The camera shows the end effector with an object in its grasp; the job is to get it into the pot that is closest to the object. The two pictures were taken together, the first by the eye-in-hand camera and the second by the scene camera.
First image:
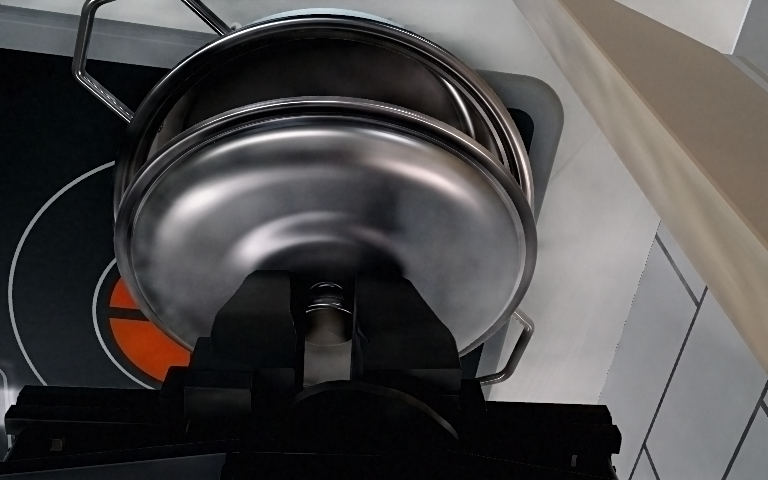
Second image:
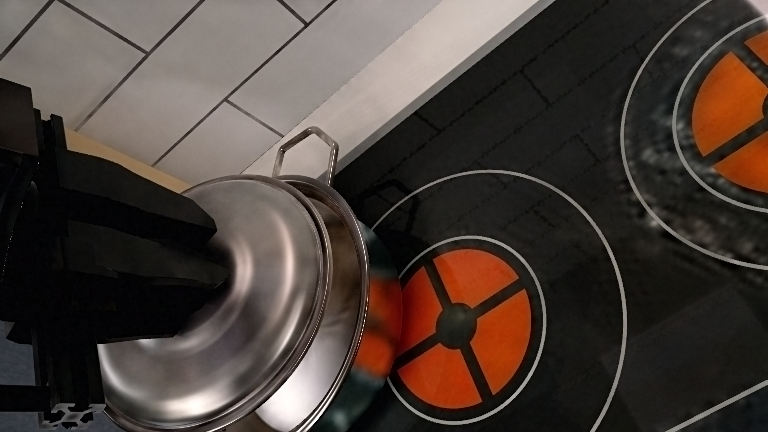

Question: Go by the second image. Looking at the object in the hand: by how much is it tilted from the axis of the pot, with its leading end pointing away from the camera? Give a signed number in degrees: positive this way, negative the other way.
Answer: 11

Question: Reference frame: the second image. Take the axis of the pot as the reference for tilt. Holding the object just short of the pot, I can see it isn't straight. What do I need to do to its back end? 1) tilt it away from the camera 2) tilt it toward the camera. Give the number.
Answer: 1

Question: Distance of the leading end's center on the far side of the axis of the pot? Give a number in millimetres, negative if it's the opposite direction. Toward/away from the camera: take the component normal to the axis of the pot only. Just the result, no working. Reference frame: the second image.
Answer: 1.1

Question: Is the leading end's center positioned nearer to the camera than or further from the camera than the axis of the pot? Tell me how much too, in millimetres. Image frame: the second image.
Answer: 1.1 mm further

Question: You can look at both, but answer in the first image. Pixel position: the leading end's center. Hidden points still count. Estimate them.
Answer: (328, 262)

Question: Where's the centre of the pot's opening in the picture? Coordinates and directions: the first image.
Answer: (325, 223)

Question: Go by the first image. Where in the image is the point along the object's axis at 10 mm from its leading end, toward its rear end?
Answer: (327, 297)

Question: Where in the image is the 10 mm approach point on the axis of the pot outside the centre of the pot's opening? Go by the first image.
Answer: (325, 244)

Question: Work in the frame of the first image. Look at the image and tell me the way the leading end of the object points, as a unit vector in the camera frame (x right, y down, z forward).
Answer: [-0.02, -0.72, 0.70]

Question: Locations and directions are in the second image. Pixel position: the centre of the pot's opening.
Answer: (250, 309)

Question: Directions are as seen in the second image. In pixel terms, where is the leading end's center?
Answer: (203, 295)

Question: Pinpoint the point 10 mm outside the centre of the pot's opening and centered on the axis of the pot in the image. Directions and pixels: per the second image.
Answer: (227, 302)

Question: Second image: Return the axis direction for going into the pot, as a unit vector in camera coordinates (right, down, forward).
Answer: [0.58, 0.34, 0.74]

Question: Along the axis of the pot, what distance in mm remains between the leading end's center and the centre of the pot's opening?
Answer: 19.2 mm

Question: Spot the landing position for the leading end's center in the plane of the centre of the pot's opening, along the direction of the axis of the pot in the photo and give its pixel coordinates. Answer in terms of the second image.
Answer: (247, 309)

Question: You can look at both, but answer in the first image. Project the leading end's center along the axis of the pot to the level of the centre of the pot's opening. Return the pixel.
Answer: (328, 220)
